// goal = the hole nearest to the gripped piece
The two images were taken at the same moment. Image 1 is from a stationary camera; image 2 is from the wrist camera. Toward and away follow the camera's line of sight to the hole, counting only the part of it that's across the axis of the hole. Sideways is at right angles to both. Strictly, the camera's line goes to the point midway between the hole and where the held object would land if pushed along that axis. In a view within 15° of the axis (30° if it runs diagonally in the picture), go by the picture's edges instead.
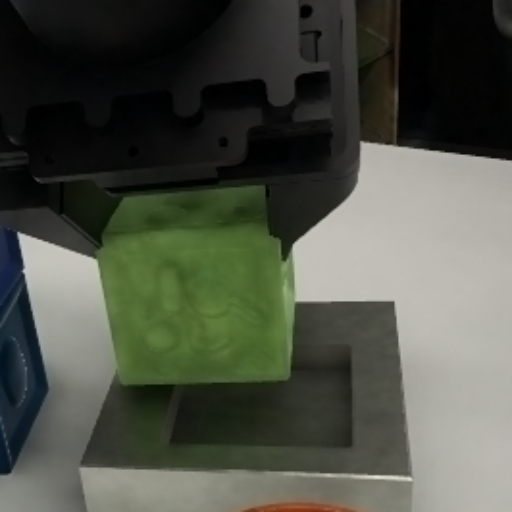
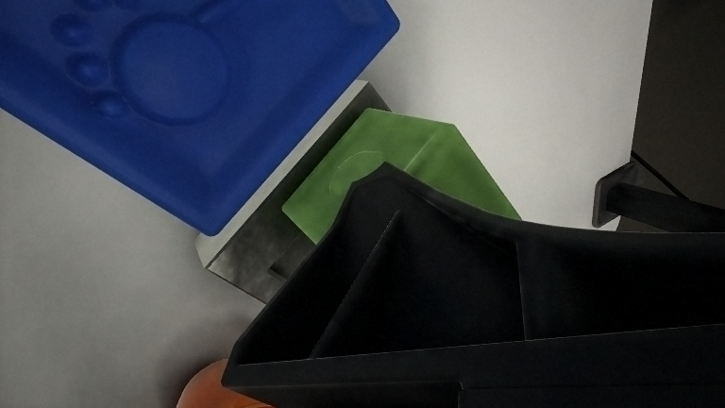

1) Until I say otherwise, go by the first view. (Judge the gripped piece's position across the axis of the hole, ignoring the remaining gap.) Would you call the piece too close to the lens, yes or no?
No
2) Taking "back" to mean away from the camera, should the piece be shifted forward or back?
forward
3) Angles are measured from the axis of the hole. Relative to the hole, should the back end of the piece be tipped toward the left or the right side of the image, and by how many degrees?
Toward the right side, 2 degrees
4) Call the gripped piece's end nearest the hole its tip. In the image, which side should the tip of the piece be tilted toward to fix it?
Left
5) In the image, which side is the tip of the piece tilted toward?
Right
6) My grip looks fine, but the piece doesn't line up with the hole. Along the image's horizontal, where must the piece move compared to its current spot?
To the right of it.
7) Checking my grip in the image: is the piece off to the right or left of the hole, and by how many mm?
Left, 14.3 mm
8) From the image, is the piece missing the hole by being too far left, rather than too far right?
Yes
